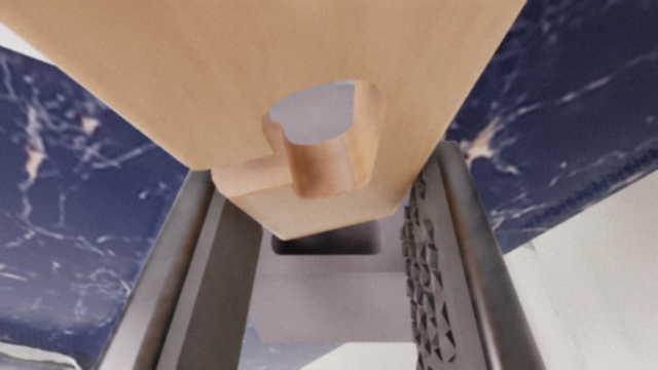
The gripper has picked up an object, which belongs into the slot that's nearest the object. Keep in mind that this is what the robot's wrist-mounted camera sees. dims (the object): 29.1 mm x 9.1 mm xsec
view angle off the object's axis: 12°
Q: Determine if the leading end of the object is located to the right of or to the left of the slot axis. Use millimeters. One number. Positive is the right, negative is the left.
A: 1.9
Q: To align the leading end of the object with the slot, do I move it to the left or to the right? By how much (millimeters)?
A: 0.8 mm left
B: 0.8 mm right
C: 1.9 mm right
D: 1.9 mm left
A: D
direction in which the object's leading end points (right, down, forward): [0.05, 0.28, 0.96]
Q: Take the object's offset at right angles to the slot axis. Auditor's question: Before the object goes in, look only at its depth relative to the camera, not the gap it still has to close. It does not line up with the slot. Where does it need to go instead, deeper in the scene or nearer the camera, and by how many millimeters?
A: Deeper in the scene, 7.7 mm
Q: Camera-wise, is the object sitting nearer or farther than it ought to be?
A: nearer
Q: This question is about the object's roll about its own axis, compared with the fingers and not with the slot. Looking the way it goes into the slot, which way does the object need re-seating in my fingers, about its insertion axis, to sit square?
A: Clockwise
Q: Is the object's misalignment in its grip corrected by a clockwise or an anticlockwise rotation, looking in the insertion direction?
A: Clockwise
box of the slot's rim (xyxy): [270, 218, 384, 255]
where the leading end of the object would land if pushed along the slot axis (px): (335, 259)
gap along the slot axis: 22.0 mm
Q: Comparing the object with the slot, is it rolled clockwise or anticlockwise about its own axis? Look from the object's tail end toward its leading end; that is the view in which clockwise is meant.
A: anticlockwise
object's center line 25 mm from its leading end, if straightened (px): (332, 123)
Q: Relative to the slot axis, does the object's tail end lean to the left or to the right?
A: left
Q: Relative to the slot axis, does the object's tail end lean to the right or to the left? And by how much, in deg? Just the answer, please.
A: 2° left
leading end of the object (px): (334, 209)
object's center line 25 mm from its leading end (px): (329, 177)
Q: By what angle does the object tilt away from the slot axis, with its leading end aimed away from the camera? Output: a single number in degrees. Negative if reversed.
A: 26
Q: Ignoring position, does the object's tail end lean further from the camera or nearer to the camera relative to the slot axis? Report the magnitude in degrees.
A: 26° nearer
